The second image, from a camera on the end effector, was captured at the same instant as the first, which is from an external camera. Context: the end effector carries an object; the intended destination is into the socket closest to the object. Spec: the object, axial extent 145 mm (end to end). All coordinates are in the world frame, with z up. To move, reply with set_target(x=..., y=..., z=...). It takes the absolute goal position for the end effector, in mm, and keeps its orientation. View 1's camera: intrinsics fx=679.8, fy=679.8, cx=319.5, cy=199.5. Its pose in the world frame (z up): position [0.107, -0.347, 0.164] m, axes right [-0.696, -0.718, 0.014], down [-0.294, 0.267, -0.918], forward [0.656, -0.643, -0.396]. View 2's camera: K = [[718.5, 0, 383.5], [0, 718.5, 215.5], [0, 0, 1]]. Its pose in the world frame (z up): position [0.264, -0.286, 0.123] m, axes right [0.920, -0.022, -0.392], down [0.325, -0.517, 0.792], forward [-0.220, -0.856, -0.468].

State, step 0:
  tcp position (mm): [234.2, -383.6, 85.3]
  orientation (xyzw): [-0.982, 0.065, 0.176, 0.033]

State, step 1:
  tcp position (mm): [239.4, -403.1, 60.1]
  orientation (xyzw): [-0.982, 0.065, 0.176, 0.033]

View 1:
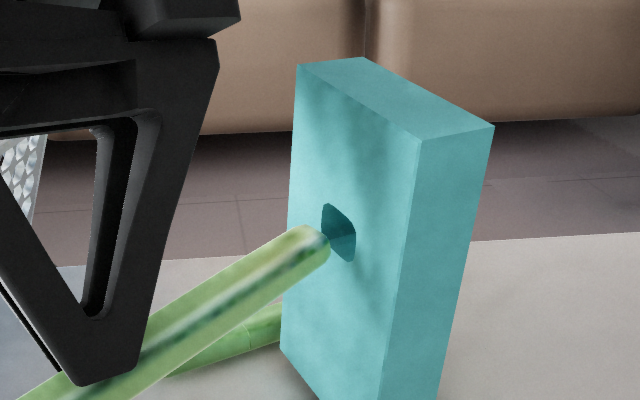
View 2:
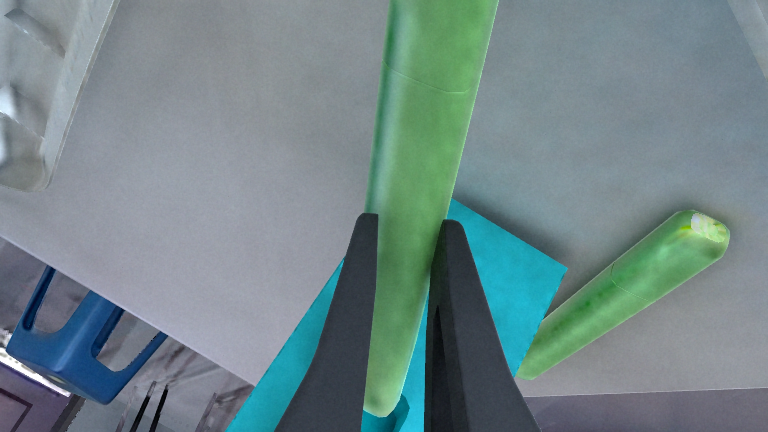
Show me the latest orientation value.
[-0.982, 0.065, 0.176, 0.033]
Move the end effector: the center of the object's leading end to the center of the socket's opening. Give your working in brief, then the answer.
Now at [239.4, -403.1, 60.1]
Move by [-0.2, -7.8, -0.4]
x: 239.4 - 0.2 = 239.2
y: -403.1 - 7.8 = -410.9
z: 60.1 - 0.4 = 59.7
Final answer: set_target(x=239.2, y=-410.9, z=59.7)
